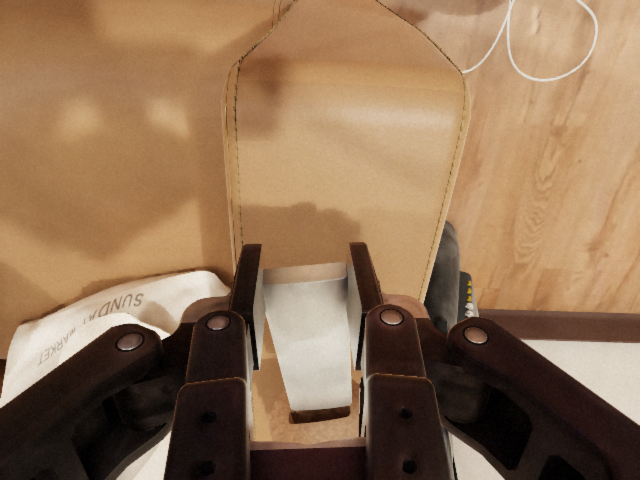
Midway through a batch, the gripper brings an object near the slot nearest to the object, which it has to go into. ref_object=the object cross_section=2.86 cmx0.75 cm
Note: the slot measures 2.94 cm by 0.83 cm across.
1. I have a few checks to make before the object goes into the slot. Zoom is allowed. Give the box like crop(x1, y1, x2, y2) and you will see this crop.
crop(190, 230, 440, 480)
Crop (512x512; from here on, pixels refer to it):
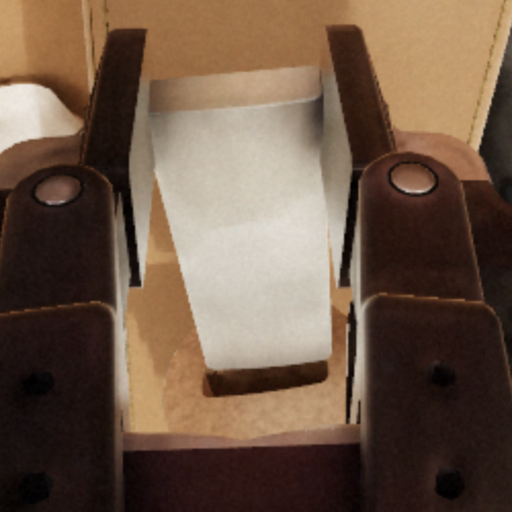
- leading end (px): (268, 352)
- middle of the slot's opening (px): (264, 375)
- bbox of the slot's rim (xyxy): [201, 352, 328, 397]
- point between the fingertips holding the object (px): (234, 78)
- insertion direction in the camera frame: [0.20, 0.83, 0.53]
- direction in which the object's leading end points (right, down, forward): [0.07, 0.72, 0.69]
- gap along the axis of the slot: 5 mm
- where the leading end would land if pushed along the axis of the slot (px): (272, 364)
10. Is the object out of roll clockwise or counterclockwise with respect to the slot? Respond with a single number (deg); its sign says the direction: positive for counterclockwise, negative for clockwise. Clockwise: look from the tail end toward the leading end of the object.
1.1
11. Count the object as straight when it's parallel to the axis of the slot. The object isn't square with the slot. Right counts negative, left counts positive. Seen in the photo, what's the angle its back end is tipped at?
-4.0°
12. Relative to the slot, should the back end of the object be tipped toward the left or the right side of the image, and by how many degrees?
Toward the left side, 4.0 degrees
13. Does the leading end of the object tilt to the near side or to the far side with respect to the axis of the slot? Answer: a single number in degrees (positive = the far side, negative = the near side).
12.7
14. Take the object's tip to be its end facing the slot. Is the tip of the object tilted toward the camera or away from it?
away
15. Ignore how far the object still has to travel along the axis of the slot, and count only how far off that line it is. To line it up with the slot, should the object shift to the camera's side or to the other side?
the camera's side
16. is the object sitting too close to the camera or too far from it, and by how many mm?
too far from the camera, 2 mm
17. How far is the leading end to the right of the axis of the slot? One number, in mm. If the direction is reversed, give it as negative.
2
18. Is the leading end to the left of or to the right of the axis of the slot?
right
